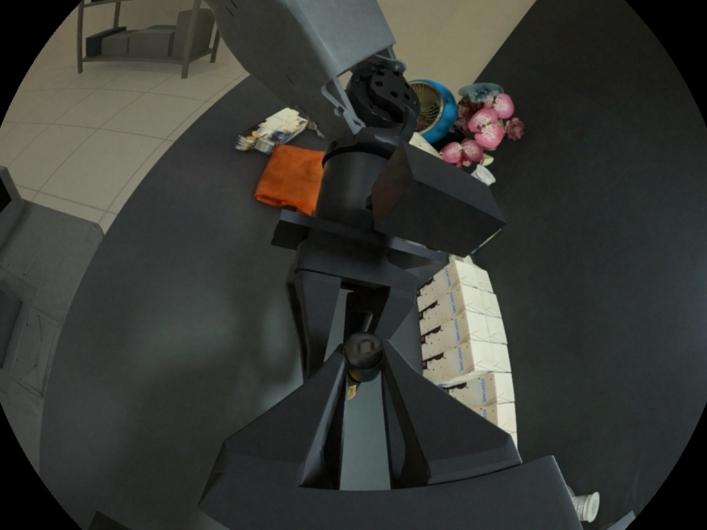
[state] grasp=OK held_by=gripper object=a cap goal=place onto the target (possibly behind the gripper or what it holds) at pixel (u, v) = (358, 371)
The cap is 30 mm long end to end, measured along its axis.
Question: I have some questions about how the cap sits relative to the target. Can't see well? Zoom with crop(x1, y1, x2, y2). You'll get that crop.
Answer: crop(320, 300, 450, 430)
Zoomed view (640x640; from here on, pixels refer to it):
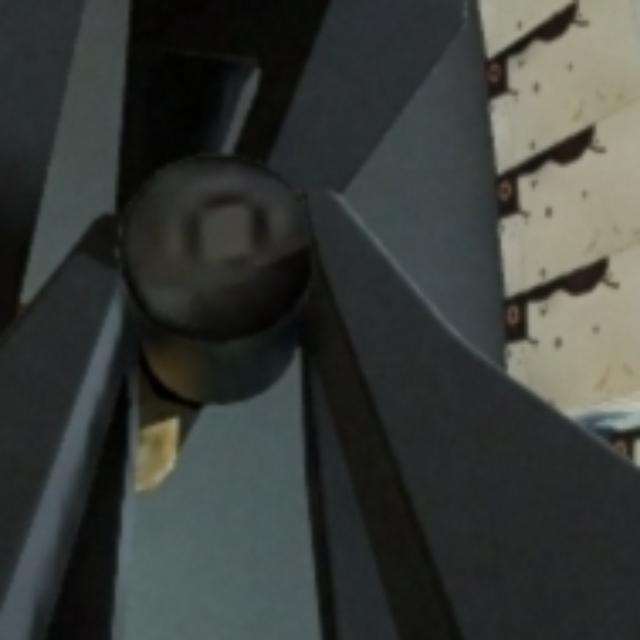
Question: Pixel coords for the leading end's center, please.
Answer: [220, 329]
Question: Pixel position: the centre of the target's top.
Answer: [189, 353]
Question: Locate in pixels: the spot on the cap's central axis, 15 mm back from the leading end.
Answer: [218, 290]
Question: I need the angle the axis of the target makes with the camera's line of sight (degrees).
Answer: 27
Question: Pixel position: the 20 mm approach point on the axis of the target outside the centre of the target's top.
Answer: [285, 312]
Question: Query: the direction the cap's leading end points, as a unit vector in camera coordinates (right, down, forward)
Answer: [0.05, 0.59, 0.81]
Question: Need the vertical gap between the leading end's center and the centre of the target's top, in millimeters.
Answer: 4.7
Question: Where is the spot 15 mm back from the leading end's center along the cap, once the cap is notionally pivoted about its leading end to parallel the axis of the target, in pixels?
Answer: [294, 296]
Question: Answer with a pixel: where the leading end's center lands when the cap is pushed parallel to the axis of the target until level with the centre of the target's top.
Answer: [199, 338]
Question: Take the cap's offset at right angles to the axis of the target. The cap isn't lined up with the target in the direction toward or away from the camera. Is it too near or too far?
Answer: Too far
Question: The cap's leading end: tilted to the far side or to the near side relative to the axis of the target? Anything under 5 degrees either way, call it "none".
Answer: far side
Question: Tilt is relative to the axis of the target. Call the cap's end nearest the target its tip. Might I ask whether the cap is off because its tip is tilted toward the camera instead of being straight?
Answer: No
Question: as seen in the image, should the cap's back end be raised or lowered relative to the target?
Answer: it should be lowered.
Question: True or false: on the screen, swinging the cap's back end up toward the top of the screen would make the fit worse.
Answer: True
